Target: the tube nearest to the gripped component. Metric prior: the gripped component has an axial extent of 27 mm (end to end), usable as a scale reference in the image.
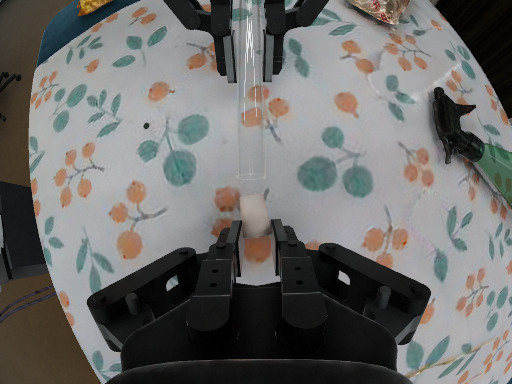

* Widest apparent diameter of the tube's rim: 26 px
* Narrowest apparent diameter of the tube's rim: 5 px
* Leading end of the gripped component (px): (251, 195)
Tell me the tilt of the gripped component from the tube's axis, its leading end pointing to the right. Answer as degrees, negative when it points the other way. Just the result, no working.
-8.2
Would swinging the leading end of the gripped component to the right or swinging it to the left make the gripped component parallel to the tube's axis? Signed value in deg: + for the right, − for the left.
+8.2
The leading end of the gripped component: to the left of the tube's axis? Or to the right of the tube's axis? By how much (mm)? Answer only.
Left, 0.1 mm
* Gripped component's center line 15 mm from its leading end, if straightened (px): (251, 218)
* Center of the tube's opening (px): (251, 177)
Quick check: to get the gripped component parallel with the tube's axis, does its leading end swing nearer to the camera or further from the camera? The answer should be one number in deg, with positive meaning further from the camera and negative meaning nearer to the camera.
+3.3
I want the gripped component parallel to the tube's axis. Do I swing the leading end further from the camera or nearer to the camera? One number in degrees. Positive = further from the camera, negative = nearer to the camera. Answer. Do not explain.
+3.3
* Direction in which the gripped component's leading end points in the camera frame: [-0.16, -0.98, 0.07]
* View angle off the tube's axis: 79.1°
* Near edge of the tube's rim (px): (251, 174)
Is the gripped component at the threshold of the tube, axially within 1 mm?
No
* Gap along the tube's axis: 11.7 mm
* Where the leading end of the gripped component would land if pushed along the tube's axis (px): (251, 177)
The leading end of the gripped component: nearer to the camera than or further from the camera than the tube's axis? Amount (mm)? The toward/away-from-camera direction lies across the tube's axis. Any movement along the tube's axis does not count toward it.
Hard to tell from this view: somewhere between 4.0 mm nearer and 11.0 mm further. I'd look again from closer, or from another side.
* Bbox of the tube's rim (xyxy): [238, 174, 264, 179]
